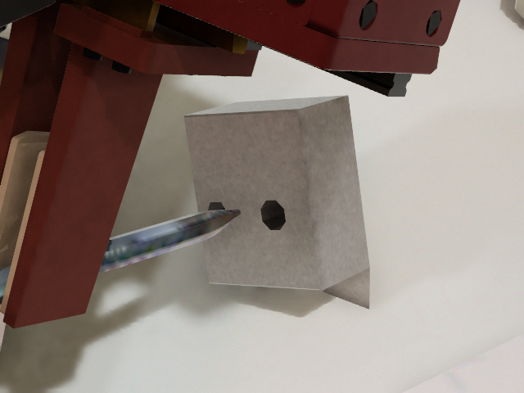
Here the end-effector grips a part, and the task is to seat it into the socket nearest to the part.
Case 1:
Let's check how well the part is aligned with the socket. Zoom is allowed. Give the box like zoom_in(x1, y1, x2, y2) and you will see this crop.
zoom_in(170, 130, 340, 300)
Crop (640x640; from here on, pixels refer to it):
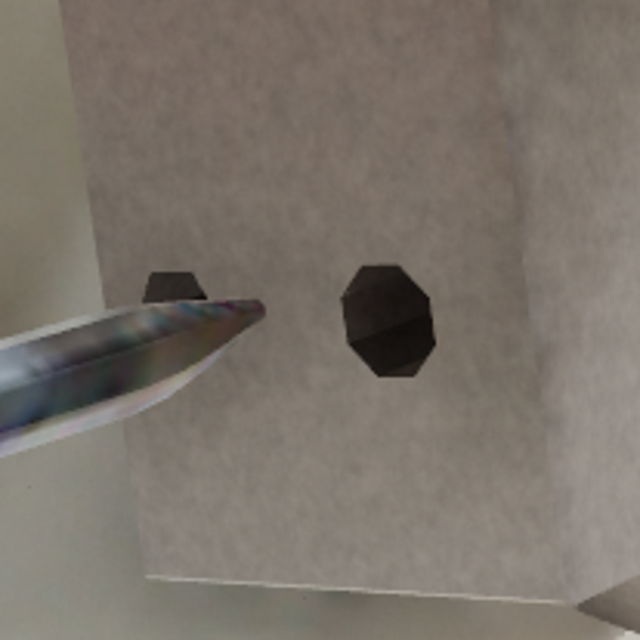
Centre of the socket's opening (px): (388, 321)
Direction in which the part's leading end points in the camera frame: [0.61, -0.22, 0.76]
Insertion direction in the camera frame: [0.61, -0.22, 0.76]
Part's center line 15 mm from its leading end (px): (130, 356)
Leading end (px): (260, 308)
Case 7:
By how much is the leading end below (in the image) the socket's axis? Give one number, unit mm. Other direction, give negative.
-4.3
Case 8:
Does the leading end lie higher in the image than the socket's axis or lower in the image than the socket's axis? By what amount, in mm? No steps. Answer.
Higher, 4.3 mm
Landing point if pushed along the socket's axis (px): (376, 266)
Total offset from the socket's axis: 4.3 mm
